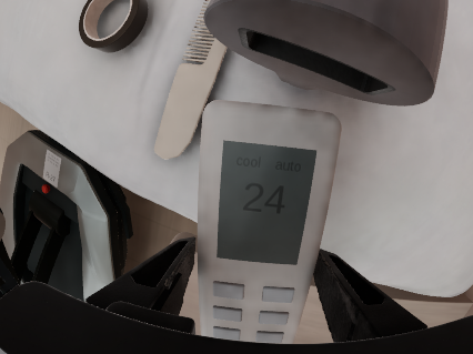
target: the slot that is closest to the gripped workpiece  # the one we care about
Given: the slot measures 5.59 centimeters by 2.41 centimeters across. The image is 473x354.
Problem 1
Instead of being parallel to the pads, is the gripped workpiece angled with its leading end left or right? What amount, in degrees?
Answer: 0°
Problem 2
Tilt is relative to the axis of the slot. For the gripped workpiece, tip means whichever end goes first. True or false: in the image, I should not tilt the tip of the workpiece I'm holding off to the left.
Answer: True
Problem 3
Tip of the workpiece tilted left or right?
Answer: Left
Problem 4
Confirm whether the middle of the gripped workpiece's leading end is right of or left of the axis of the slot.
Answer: left
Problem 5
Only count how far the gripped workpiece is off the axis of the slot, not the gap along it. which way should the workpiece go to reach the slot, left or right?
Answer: right
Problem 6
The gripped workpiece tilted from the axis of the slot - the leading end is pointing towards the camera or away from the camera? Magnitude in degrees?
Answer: 4° towards
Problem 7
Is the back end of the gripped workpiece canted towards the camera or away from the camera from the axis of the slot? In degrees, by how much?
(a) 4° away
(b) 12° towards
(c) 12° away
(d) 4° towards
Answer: a
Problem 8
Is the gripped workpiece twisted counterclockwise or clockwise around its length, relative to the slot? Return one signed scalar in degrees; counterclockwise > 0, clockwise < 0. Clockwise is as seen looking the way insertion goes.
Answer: 0
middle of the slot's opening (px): (315, 63)
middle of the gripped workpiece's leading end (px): (274, 105)
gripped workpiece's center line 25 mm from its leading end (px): (266, 169)
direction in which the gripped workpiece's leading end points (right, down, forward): [0.11, -0.98, -0.19]
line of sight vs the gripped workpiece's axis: 89°
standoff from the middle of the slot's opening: 21 mm
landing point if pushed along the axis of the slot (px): (291, 55)
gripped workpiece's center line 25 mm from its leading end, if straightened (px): (252, 166)
